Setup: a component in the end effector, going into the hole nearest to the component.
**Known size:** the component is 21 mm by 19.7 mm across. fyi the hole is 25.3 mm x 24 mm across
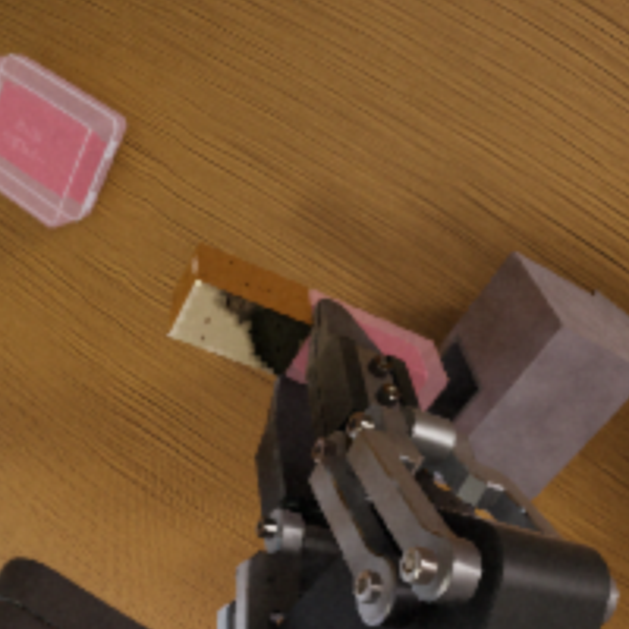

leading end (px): (424, 383)
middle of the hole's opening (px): (445, 390)
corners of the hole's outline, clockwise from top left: (456, 339), (478, 389), (434, 442), (416, 391)
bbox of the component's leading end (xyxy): [400, 340, 450, 427]
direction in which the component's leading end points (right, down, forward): [0.84, 0.31, 0.45]
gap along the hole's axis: 0.94 cm
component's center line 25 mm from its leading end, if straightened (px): (356, 357)
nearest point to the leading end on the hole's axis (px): (422, 381)
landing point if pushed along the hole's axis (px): (447, 392)
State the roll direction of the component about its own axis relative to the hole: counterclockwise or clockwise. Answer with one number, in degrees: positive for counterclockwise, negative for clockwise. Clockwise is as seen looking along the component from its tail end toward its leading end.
0
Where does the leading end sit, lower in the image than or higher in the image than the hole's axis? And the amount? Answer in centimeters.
0.04 cm lower
